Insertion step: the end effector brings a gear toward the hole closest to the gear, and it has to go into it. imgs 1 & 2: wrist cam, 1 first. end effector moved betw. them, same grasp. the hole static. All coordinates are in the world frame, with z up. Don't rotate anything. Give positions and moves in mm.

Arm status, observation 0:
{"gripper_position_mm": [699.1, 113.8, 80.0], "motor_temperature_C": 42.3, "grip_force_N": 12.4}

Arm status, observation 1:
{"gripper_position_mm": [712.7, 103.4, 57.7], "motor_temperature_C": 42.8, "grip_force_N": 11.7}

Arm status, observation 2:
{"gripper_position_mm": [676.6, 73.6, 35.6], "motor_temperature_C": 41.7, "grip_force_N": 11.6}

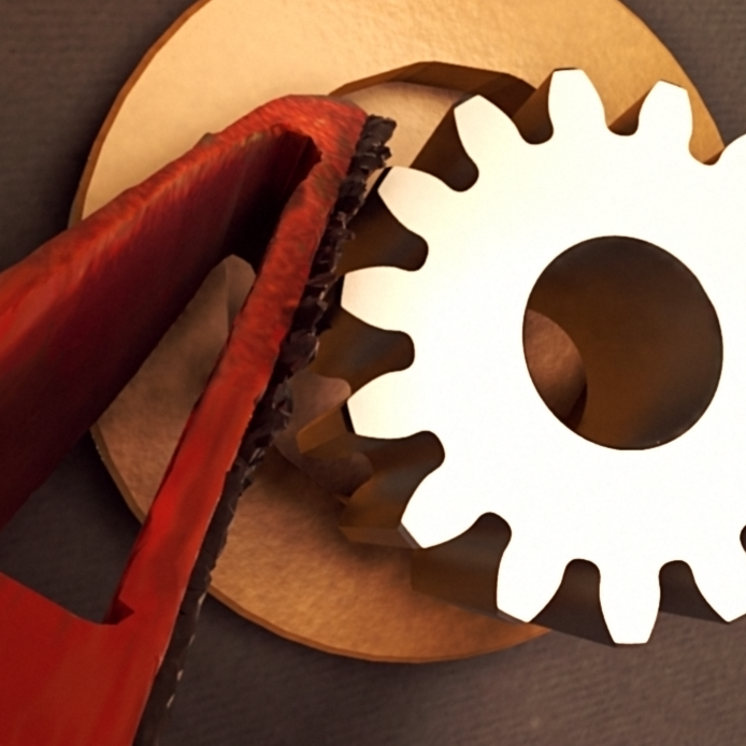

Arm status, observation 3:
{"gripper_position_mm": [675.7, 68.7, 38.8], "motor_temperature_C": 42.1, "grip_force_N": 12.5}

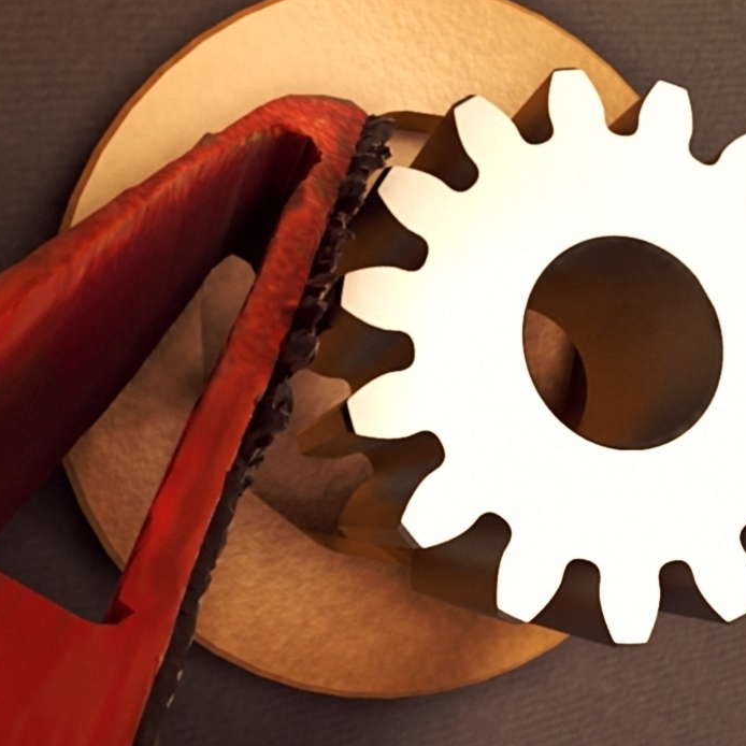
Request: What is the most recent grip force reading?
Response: 12.5 N

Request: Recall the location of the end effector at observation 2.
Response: [676.6, 73.6, 35.6]
